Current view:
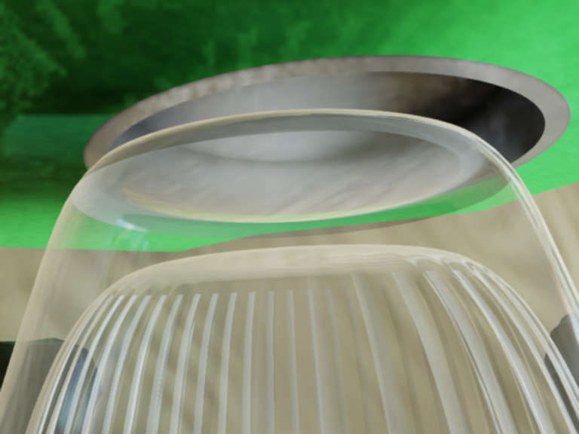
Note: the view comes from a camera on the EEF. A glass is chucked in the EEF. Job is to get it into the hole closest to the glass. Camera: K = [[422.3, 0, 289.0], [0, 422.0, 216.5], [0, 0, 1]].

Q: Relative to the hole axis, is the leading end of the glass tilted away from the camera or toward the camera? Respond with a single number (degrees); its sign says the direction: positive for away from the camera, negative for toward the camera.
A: 1
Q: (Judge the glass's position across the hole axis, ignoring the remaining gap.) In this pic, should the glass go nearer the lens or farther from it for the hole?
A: Farther
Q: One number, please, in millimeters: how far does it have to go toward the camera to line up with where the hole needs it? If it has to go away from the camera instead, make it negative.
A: -8 mm
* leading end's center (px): (291,190)
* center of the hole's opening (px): (318,174)
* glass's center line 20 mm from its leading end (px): (299,331)
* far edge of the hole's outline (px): (317,211)
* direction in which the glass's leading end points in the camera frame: [-0.05, -0.98, 0.19]
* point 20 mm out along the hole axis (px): (328,296)
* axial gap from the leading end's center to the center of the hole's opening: 4 mm
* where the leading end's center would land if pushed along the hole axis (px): (289,160)
